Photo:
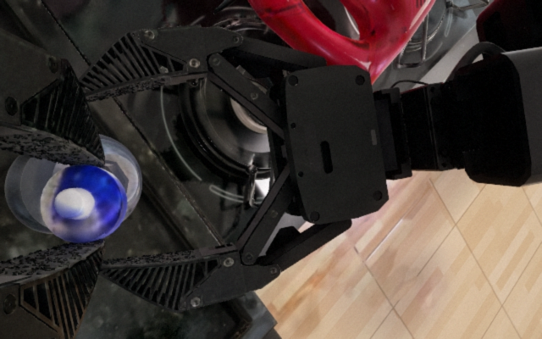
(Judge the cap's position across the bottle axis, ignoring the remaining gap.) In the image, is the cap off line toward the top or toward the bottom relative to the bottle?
Toward the bottom
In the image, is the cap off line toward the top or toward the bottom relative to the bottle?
Toward the bottom
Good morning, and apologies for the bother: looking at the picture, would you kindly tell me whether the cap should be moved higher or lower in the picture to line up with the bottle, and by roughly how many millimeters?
Higher, by 7.4 mm
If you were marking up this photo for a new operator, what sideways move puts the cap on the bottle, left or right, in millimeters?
Right, 5.9 mm
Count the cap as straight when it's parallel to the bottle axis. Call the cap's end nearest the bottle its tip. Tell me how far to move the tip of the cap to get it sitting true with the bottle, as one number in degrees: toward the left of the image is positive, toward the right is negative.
24.6°
